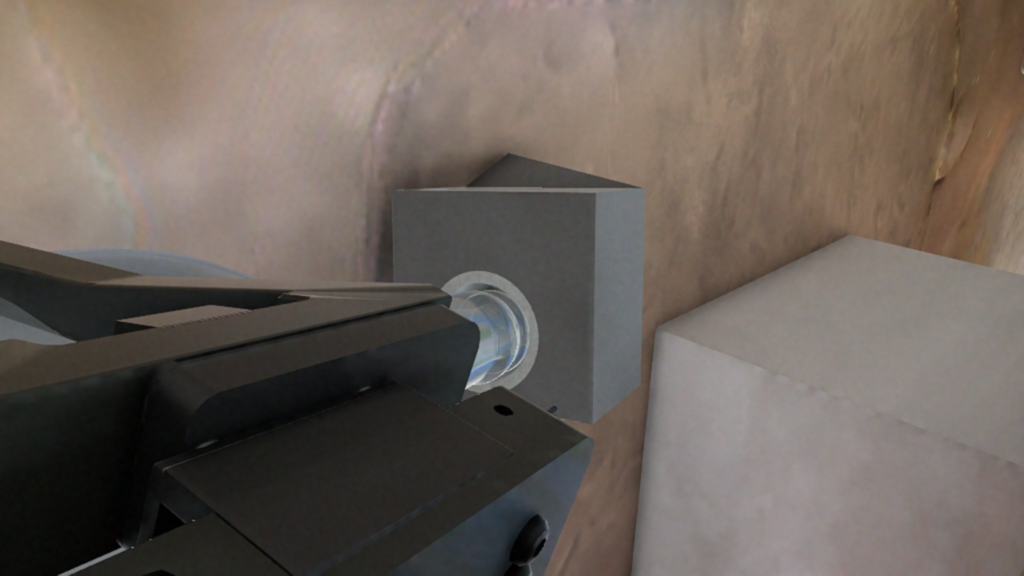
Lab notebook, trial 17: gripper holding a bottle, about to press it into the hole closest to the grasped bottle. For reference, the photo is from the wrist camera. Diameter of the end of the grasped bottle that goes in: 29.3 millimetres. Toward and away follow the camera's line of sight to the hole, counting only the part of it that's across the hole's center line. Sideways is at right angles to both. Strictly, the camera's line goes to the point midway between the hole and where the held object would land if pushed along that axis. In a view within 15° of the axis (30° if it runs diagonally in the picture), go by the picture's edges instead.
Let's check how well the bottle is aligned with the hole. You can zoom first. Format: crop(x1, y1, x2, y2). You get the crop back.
crop(350, 200, 610, 460)
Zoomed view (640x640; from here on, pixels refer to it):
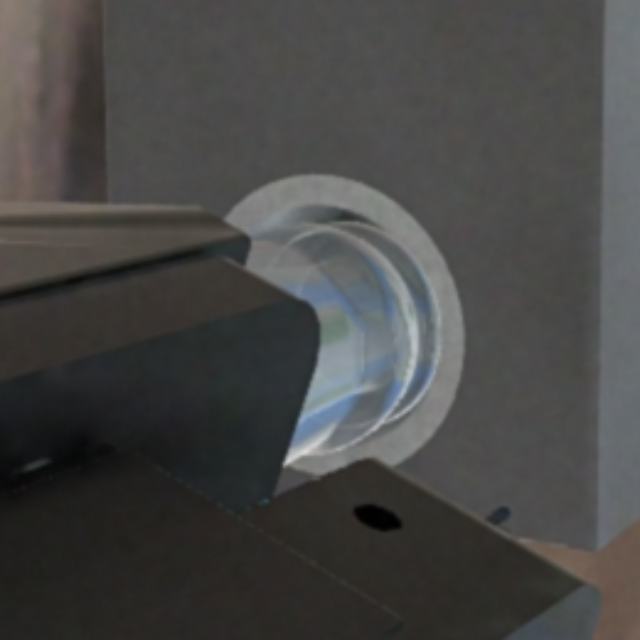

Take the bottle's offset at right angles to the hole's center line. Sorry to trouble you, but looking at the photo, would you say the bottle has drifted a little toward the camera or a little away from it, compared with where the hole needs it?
toward

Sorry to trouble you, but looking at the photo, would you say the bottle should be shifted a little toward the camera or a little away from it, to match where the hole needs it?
away

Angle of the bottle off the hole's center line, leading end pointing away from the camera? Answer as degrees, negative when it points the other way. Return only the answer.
-3.7

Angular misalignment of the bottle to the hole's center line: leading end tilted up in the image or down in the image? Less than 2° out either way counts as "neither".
down

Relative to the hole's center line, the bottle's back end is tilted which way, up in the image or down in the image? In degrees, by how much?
3.2° up
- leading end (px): (360, 321)
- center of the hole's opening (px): (324, 327)
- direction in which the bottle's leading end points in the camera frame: [0.52, -0.11, 0.85]
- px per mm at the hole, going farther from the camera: 6.0
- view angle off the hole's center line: 31.0°
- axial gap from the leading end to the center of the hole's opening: 13.7 mm
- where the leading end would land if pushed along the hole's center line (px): (406, 303)
